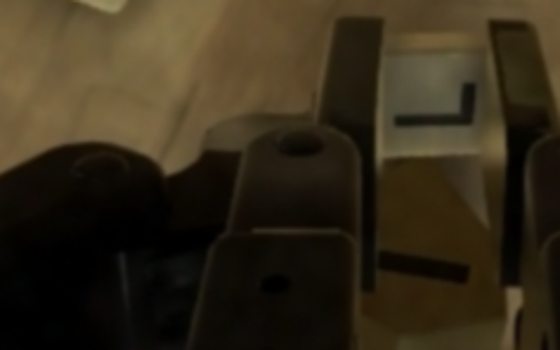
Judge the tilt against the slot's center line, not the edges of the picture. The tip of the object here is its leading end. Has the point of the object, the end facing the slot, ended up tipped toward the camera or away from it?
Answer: Away from it

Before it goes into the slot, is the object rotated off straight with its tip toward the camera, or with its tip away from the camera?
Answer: It's rotated with its tip away from the camera.

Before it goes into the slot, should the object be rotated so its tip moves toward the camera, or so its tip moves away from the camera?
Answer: It should be rotated so its tip moves toward the camera.

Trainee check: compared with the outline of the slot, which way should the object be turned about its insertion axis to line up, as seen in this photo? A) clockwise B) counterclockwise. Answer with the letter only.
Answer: A

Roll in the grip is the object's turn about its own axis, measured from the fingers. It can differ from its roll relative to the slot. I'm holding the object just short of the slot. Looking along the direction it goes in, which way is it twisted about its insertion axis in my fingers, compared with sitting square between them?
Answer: Counterclockwise

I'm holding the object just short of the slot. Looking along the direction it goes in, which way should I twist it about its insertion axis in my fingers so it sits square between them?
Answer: Clockwise

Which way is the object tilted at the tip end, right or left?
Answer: Right

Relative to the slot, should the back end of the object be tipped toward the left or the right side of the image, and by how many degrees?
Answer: Toward the right side, 7.7 degrees

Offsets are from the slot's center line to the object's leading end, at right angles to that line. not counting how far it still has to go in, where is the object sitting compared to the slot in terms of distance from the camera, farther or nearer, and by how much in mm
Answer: nearer, 5 mm
